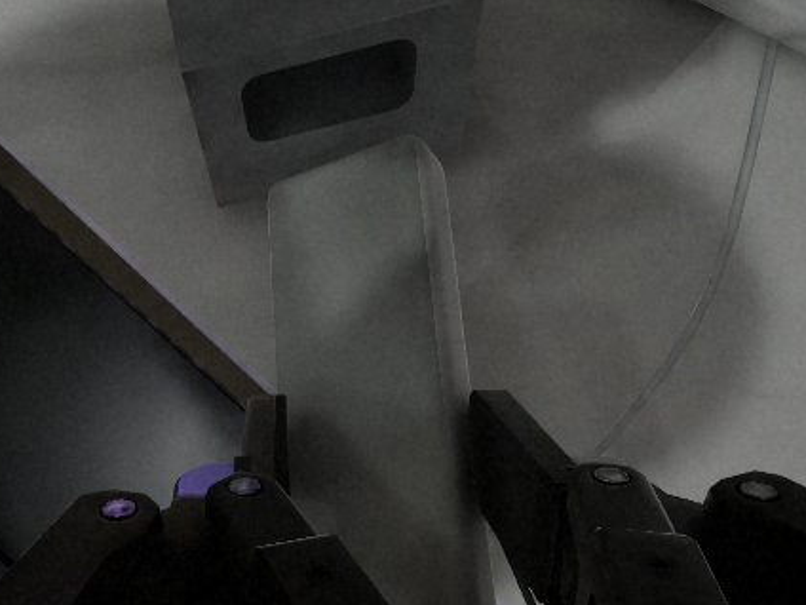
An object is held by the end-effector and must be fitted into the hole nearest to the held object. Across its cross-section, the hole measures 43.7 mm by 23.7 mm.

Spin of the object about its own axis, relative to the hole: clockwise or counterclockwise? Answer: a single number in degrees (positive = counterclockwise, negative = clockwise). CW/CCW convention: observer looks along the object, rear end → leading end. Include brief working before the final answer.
Across its leading end, its midline runs from (284, 195) to (427, 143)
Matched to the hole, that would run from (274, 178) to (432, 162)
So it's rolled about 26° counterclockwise
So: 26
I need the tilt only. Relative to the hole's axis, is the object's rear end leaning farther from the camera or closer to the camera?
Farther
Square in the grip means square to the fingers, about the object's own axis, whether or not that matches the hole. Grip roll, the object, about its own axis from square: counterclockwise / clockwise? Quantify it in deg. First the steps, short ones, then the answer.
Across its leading end, its midline runs from (284, 195) to (427, 143)
Square in the fingers, that would run from (274, 173) to (430, 167)
So it's rolled about 33° counterclockwise
So: Counterclockwise, 33°
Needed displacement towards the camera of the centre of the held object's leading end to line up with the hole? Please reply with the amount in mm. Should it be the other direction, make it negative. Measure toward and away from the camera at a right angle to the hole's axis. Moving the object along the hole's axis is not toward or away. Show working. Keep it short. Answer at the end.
Leading end at (352, 170), hole at (329, 93)
Gap along the axis ≈ 25.1 mm
Pushed straight in, it lands at (328, 92)
Its miss has a component of 1.2 px closer to the camera
Scale that way ≈ 2.8 px/mm
Offset = 1.2 / 2.8 = 0.4 mm
So: -0.4
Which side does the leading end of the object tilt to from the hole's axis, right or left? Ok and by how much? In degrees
Right, 10°
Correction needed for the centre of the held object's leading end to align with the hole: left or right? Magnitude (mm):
Right, 0.2 mm
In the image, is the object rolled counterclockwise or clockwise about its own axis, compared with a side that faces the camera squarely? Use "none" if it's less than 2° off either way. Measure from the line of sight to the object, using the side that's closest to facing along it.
Counterclockwise
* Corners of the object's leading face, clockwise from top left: (266, 180), (412, 125), (440, 160), (301, 208)
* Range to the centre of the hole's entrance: 22.1 cm
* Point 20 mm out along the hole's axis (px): (348, 154)
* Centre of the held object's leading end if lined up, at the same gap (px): (353, 171)
